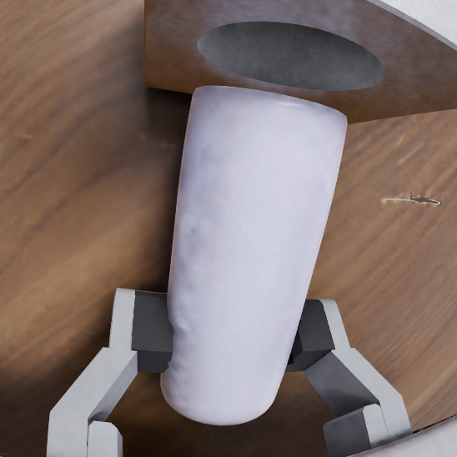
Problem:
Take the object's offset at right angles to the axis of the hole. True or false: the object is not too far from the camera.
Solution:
False
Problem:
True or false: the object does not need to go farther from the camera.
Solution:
True
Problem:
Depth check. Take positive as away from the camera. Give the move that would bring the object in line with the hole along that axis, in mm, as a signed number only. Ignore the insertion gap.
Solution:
-9
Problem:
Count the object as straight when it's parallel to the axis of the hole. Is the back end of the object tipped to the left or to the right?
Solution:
left
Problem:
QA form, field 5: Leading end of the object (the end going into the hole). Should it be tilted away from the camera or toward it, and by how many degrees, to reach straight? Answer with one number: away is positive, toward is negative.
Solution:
8°
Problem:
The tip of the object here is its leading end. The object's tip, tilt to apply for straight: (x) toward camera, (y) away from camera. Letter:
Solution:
y
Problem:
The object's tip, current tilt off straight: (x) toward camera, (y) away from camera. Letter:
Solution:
x
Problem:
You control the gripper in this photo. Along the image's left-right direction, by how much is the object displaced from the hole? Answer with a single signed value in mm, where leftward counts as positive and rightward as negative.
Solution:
+3 mm
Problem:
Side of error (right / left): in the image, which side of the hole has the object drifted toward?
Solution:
Left
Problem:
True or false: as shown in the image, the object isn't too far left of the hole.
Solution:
False
